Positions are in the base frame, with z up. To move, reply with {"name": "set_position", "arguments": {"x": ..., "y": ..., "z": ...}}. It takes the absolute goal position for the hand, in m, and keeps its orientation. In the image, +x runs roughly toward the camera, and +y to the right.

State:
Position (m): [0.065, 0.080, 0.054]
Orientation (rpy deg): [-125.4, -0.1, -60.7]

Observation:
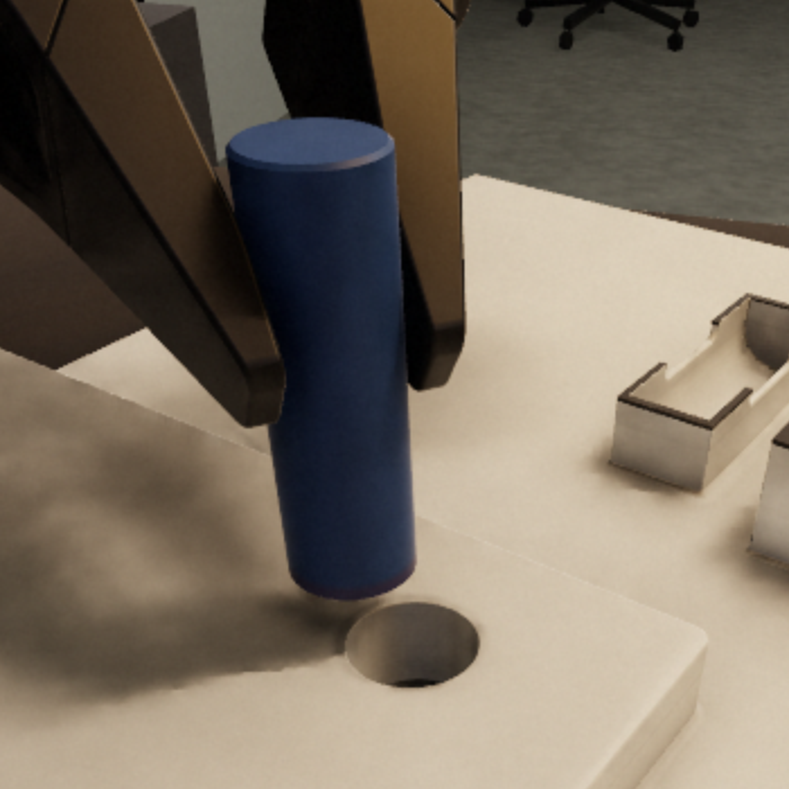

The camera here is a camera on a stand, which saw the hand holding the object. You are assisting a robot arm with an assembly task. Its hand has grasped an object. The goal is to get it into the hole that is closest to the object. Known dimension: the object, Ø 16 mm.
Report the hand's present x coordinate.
0.065 m
